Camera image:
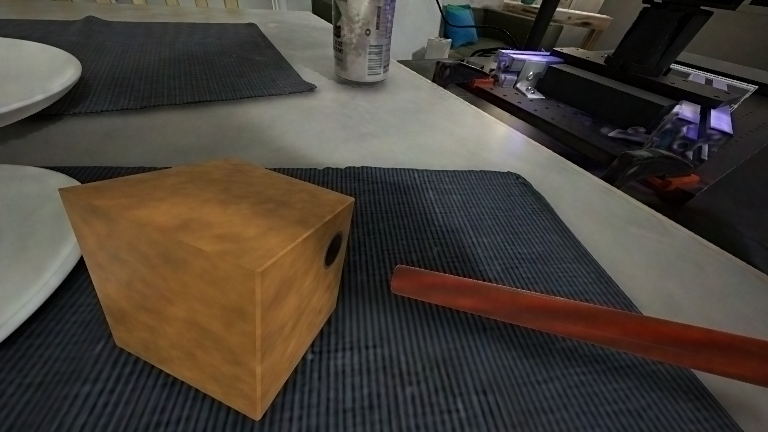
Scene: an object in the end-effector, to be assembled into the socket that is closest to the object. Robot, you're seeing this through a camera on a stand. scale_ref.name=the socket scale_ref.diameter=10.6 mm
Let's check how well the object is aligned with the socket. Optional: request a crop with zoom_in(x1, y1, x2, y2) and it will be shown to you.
zoom_in(250, 150, 510, 410)
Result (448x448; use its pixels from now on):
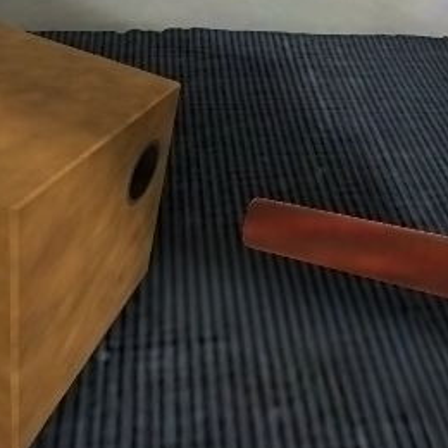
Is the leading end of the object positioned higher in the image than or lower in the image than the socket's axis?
lower
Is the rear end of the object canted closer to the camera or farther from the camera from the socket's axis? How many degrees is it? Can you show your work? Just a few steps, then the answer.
If it were straight, the object would be seen about 87° from end-on
It's seen about 74° from end-on
Its rear end leans 87 - 74 = 13° closer to the camera, so its leading end points farther from the camera
So: closer, 13°
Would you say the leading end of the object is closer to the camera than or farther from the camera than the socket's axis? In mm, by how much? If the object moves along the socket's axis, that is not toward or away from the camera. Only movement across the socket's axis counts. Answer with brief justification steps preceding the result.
Leading end at (251, 221), socket at (144, 172)
Gap along the axis ≈ 21.2 mm
Pushed straight in, it lands at (138, 178)
Its miss has a component of 3.3 px closer to the camera
Scale that way ≈ 1.78 px/mm
Offset = 3.3 / 1.78 = 1.9 mm
So: closer, 1.9 mm
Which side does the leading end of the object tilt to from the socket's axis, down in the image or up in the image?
down
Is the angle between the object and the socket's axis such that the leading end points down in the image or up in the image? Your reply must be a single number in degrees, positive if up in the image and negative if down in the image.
-7
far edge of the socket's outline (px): (152, 175)
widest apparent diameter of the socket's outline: 59 px
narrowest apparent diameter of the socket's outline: 18 px
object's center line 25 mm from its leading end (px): (411, 258)
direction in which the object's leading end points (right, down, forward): [-0.92, -0.12, 0.37]
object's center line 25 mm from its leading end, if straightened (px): (400, 277)
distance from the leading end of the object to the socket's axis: 2.3 mm
